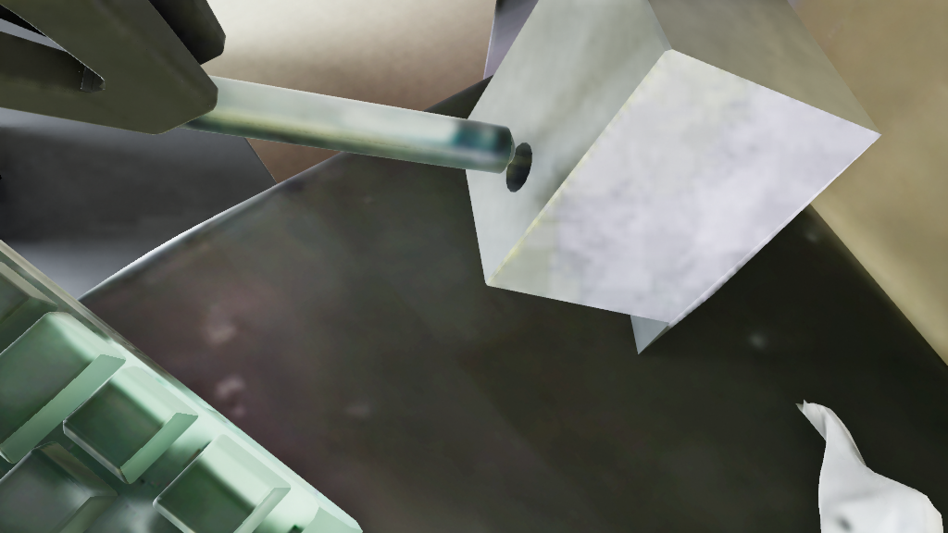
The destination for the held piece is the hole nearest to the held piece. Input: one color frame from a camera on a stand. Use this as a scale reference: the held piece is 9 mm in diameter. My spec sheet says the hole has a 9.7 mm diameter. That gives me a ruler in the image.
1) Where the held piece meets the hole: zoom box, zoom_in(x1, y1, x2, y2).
zoom_in(350, 70, 600, 320)
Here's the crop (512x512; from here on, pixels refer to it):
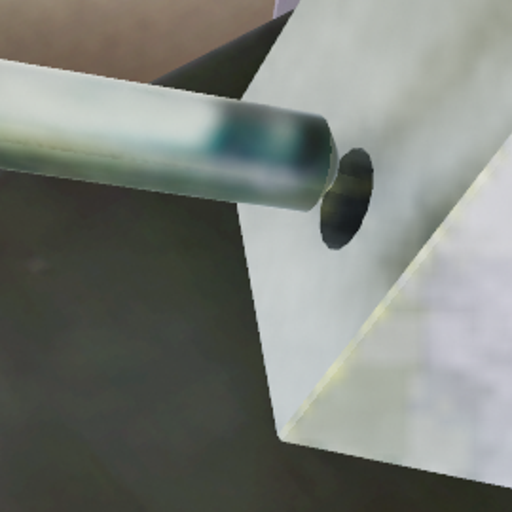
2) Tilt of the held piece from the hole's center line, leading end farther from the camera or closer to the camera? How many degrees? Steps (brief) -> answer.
If it were straight, the held piece would be seen about 64° from end-on
It's seen about 67° from end-on
Its rear end leans 67 - 64 = 3° farther from the camera, so its leading end points closer to the camera
Answer: closer, 3 deg
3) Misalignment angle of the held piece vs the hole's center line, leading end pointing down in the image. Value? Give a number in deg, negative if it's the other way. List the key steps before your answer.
Leading end at [330, 166]
20 mm back along its center line: [123, 134]
If it were straight, that would be at [132, 108]
The difference has a component of 27.5 px down in the image
At about 11.51 px/mm, that's 27.5 / 11.51 = 2.4 mm
Its rear end leans asin(2.4 / 20) = 7° that way, so its leading end points up in the image
Answer: -7
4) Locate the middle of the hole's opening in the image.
[345, 198]
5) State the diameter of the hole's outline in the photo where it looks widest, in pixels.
105 px
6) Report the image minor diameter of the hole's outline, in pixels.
46 px
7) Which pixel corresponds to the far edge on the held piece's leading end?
[315, 162]
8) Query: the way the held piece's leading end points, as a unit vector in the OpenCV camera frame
[0.93, 0.09, 0.36]
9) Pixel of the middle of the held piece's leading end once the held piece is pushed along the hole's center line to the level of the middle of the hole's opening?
[348, 171]
